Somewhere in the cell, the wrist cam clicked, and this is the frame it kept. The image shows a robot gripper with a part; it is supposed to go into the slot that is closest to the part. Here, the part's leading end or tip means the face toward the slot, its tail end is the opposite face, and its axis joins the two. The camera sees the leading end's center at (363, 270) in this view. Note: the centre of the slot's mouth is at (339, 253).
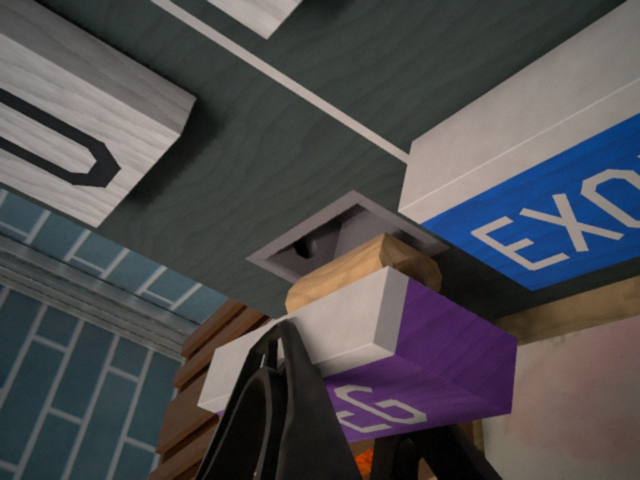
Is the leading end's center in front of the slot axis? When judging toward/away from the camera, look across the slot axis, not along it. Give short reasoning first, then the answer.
Leading end at (363, 270), slot at (339, 253)
Gap along the axis ≈ 2.2 mm
Pushed straight in, it lands at (364, 262)
Its miss has a component of 3.3 px away from the viewer
Scale that way ≈ 1.94 px/mm
Offset = 3.3 / 1.94 = 1.7 mm
Answer: no
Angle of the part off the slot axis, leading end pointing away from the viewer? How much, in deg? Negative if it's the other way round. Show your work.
Leading end at (363, 270)
30 mm back along its center line: (337, 384)
If it were straight, that would be at (337, 384)
The difference has a component of 0.8 px toward the viewer
At about 1.44 px/mm, that's 0.8 / 1.44 = 0.6 mm
Its tail end leans asin(0.6 / 30) = 1° that way, so its leading end points away from the viewer
Answer: 1
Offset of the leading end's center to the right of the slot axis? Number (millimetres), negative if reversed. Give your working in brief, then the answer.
Leading end at (363, 270), slot at (339, 253)
Gap along the axis ≈ 2.2 mm
Pushed straight in, it lands at (364, 262)
Its miss has a component of 26.9 px to the right
Scale that way ≈ 4.04 px/mm
Offset = 26.9 / 4.04 = 6.7 mm
Answer: 6.7
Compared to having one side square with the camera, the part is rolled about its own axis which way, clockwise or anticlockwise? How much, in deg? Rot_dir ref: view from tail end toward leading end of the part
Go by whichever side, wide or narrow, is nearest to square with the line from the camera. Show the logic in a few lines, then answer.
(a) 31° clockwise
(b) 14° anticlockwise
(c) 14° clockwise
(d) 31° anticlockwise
Across its leading end, its midline runs from (336, 256) to (388, 284)
Square to the camera, that would run from (331, 263) to (395, 277)
So it's rolled about 31° clockwise
Answer: a
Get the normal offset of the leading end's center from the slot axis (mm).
6.9
